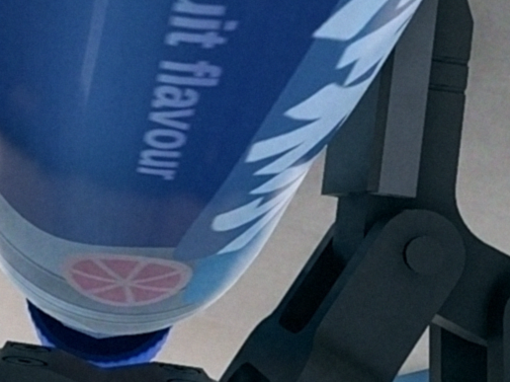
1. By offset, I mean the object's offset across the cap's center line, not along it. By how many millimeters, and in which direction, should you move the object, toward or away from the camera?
3 mm toward the camera
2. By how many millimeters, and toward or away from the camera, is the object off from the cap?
3 mm away from the camera.
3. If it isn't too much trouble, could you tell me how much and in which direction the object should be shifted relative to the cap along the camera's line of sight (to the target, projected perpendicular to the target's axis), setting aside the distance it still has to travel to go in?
3 mm toward the camera
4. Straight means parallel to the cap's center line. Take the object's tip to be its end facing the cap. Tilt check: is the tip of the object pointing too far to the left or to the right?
left
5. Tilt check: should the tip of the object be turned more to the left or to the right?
right
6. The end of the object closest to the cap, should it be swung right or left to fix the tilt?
It should be swung right.
